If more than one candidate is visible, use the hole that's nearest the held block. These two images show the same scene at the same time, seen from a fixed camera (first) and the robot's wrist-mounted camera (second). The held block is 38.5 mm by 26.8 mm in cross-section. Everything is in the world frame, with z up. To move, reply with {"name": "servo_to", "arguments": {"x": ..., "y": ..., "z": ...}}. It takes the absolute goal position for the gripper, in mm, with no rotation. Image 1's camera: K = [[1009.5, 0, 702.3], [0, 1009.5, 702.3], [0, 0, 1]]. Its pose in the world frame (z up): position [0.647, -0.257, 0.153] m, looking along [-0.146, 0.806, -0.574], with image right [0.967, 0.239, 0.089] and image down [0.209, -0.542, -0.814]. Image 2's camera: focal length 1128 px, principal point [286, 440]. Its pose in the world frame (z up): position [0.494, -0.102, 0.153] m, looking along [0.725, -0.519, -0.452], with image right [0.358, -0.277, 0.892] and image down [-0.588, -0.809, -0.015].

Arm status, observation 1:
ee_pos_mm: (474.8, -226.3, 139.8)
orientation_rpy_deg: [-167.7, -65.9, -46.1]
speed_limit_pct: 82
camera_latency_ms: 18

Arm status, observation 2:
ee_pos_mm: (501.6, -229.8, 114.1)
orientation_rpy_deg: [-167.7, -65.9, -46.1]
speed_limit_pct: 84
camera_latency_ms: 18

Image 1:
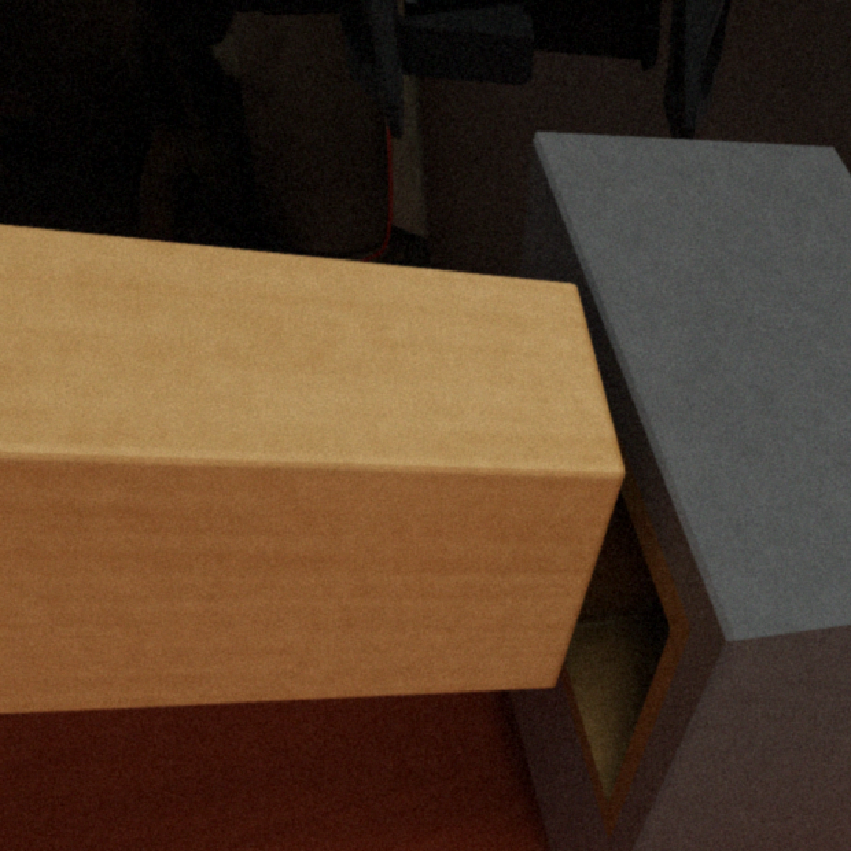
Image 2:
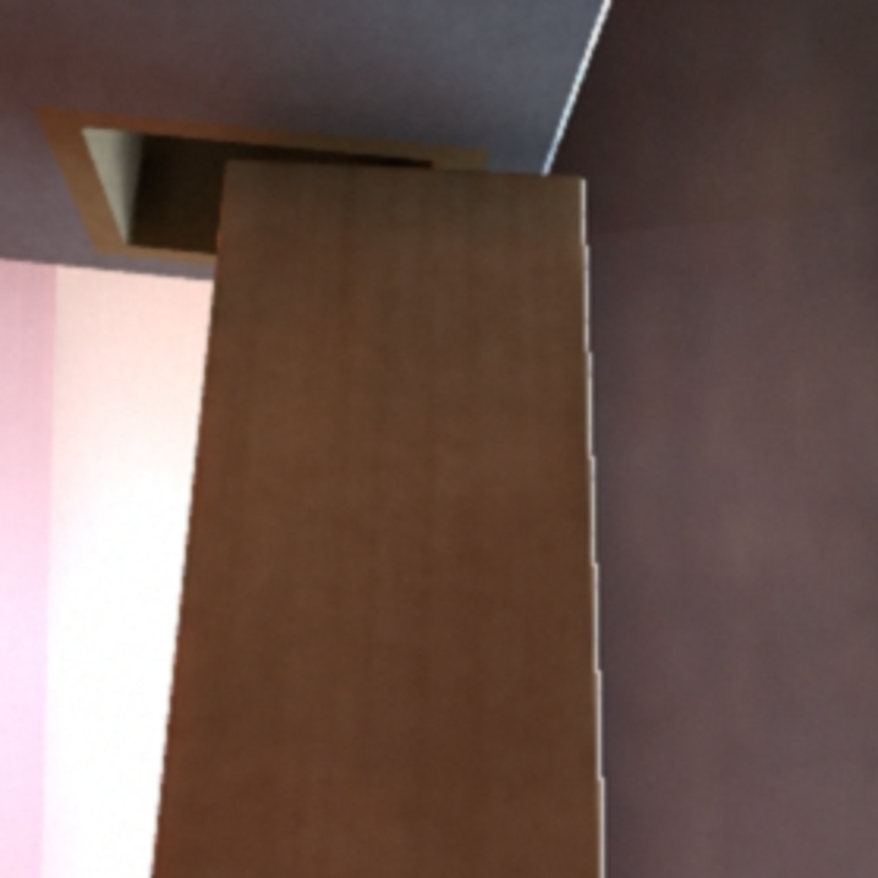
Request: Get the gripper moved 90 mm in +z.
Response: {"name": "servo_to", "arguments": {"x": 501.6, "y": -229.8, "z": 204.1}}

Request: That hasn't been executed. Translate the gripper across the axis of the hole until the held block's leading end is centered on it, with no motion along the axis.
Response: {"name": "servo_to", "arguments": {"x": 501.4, "y": -229.5, "z": 96.4}}
